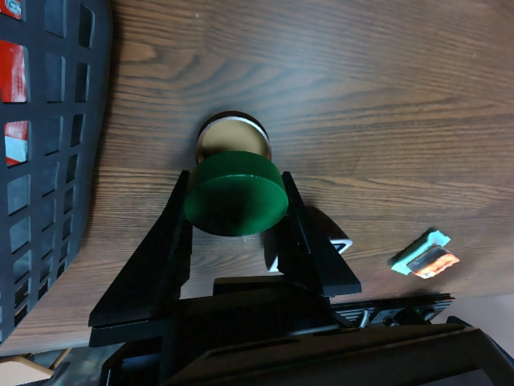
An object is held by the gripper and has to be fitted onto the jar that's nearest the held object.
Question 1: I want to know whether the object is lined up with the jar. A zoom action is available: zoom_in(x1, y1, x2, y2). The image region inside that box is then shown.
zoom_in(150, 80, 340, 270)
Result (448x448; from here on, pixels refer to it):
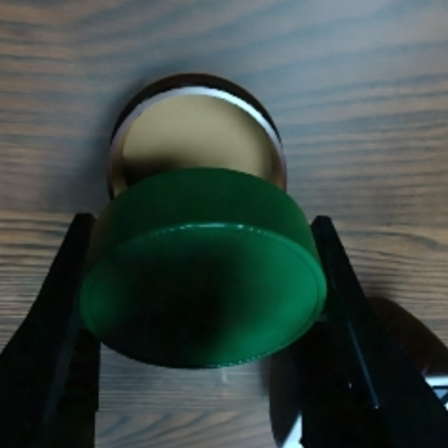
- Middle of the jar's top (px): (200, 185)
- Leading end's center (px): (206, 260)
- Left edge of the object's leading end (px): (93, 265)
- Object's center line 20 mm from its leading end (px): (208, 312)
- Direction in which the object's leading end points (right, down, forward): [-0.12, -0.74, 0.66]
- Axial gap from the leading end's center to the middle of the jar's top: 17.9 mm
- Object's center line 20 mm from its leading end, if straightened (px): (208, 294)
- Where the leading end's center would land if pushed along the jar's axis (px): (204, 237)
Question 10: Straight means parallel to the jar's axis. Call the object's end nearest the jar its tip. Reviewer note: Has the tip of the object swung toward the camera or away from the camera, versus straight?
The tip has swung 20° toward the camera.
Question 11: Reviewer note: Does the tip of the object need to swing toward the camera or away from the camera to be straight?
The tip needs to swing 20° away from the camera.
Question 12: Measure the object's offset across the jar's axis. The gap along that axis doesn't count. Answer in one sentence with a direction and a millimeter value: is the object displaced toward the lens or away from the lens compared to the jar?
It is displaced 18.6 mm away from the lens.
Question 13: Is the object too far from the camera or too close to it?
Too far from the camera, by 18.6 mm.
